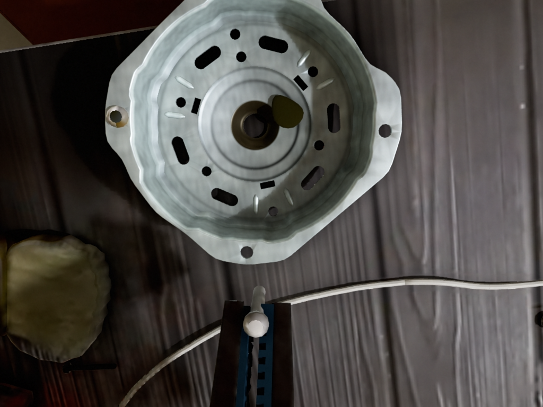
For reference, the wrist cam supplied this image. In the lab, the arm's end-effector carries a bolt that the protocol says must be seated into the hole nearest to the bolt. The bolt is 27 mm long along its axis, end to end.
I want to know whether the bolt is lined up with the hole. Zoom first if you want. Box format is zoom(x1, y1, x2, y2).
zoom(190, 210, 320, 340)
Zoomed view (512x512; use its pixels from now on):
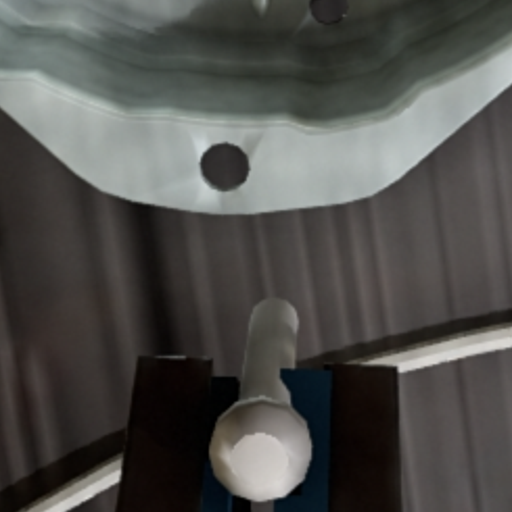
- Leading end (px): [274, 317]
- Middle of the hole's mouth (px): [224, 167]
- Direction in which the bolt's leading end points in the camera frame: [0.01, -0.16, 0.99]
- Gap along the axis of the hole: 8.8 mm
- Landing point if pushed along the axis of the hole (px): [276, 282]

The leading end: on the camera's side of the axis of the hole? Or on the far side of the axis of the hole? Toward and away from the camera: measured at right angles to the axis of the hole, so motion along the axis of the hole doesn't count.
Far side
